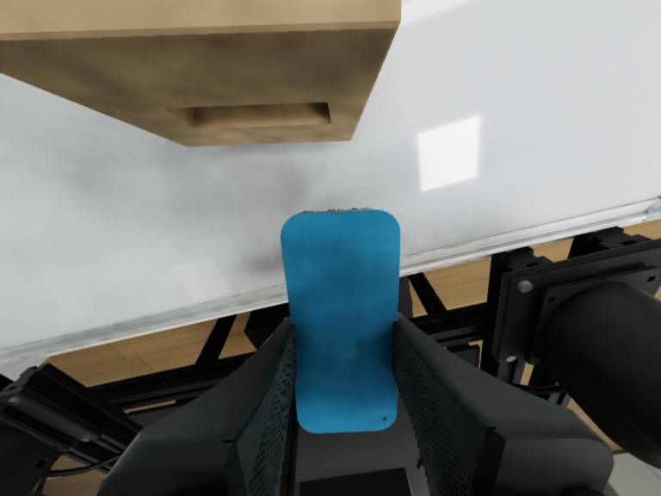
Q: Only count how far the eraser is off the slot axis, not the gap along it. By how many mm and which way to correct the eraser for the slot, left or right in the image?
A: 30.0 mm left

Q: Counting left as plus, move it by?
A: 30.0 mm

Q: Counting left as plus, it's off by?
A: -30.0 mm

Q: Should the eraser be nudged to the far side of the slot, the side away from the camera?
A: No
